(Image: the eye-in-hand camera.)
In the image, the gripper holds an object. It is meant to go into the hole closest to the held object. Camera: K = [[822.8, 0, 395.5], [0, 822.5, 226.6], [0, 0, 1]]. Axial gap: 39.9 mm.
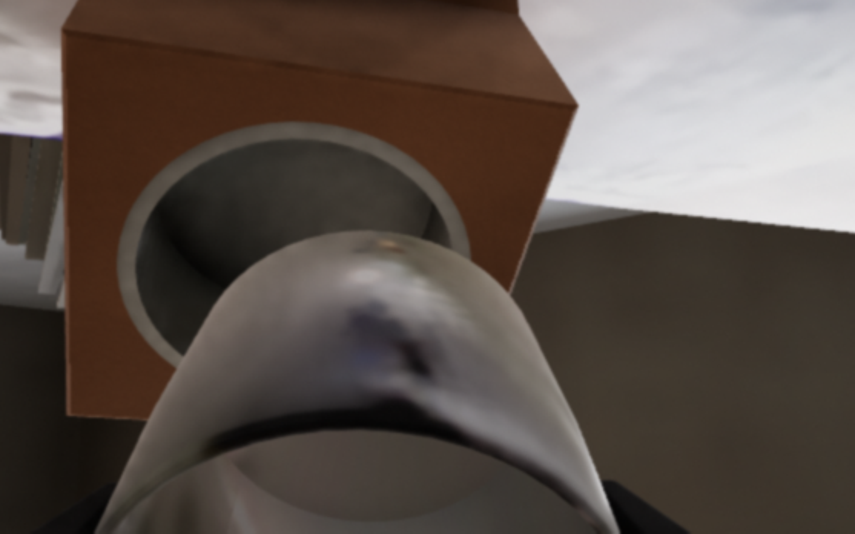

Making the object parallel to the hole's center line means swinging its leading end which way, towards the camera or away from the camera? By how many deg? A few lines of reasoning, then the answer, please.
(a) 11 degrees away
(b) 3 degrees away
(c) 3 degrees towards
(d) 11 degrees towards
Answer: If it were straight, the object would be seen about 46° from end-on
It's seen about 35° from end-on
Its rear end leans 46 - 35 = 11° towards the camera, so its leading end points away from the camera
So: d
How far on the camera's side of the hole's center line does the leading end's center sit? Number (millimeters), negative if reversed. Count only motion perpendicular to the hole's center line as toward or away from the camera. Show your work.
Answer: Leading end at (369, 383), hole at (300, 279)
Gap along the axis ≈ 39.9 mm
Pushed straight in, it lands at (352, 245)
Its miss has a component of 29.4 px towards the camera
Scale that way ≈ 3.79 px/mm
Offset = 29.4 / 3.79 = 7.8 mm
So: 7.8
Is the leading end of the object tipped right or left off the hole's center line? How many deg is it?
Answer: Right, 5 degrees
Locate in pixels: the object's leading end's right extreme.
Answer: (542, 377)
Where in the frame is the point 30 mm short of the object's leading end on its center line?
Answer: (366, 512)
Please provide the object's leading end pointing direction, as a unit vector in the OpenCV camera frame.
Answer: [-0.02, -0.41, 0.91]
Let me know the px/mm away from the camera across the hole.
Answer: 3.7
